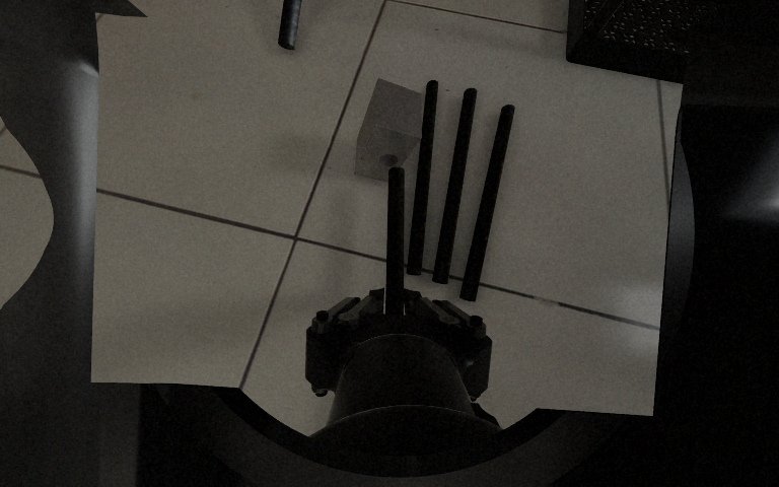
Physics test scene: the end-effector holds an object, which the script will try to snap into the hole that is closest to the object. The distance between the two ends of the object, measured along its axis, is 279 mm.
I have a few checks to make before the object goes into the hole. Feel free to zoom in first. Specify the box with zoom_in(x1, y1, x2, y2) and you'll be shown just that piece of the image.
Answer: zoom_in(360, 110, 470, 220)
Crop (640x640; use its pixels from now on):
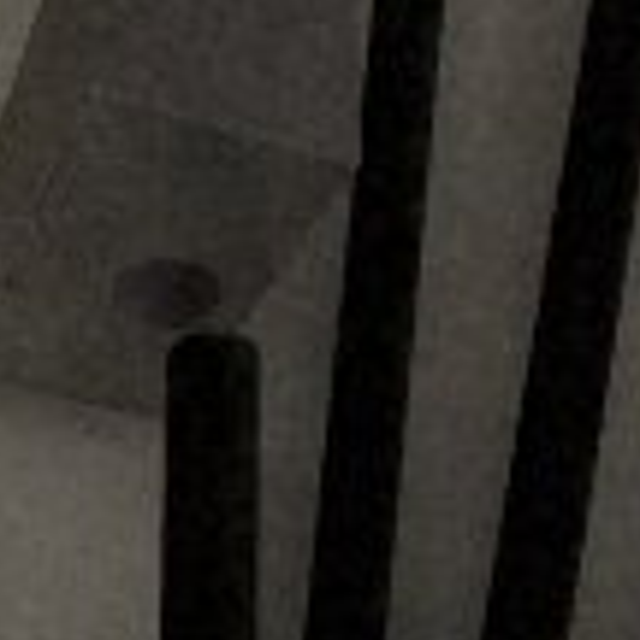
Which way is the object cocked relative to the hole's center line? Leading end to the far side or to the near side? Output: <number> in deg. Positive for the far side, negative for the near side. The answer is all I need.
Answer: -1
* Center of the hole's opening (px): (167, 294)
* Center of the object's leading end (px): (214, 357)
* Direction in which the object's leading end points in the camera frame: [0.02, -0.96, 0.27]
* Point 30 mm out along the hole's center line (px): (162, 430)
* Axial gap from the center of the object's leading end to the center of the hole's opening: 14.1 mm
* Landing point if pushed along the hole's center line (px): (215, 294)
